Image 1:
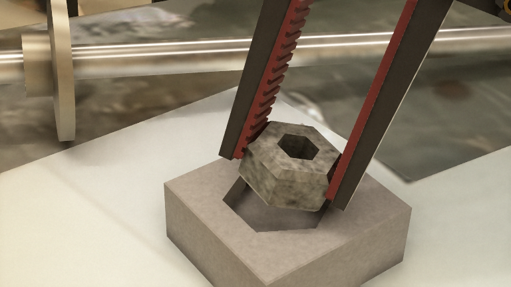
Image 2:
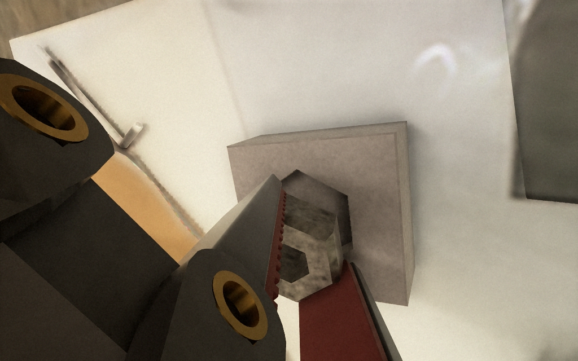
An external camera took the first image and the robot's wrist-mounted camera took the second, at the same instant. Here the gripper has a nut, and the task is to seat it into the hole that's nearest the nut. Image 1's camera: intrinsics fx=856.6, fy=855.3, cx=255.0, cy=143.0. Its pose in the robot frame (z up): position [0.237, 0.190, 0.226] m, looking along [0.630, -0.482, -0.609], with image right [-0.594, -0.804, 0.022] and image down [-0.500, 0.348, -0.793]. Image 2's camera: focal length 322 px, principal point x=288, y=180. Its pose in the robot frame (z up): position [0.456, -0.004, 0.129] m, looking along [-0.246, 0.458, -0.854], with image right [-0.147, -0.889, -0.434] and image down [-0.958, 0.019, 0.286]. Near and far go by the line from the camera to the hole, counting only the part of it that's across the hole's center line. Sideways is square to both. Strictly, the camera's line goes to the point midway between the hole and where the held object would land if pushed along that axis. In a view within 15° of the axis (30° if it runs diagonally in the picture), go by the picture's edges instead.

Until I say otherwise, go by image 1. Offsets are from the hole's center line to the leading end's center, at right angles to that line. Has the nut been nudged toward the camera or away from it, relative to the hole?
Toward it
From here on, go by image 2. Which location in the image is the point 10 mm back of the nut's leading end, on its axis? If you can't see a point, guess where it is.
x=290, y=253
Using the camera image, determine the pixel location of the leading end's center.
x=297, y=236
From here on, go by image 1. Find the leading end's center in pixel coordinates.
x=285, y=181
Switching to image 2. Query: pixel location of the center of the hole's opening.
x=304, y=221
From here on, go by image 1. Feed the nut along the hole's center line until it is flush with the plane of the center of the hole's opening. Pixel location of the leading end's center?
x=284, y=199
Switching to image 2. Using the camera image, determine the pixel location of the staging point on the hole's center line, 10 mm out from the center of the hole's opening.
x=292, y=232
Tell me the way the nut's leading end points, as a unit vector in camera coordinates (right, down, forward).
[0.23, -0.39, 0.89]
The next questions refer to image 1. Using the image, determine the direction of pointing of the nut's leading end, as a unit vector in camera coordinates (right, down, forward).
[-0.25, 0.78, 0.57]
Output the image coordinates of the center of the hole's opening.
x=279, y=196
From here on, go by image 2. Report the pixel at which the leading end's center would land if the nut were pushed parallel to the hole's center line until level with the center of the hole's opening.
x=306, y=226
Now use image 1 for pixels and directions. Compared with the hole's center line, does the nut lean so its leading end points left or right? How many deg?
13° left
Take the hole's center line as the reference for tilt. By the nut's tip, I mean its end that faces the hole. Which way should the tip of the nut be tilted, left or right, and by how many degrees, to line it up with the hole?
Right, 13 degrees
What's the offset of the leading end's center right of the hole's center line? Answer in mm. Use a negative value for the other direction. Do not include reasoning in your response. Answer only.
+2
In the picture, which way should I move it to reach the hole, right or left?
left
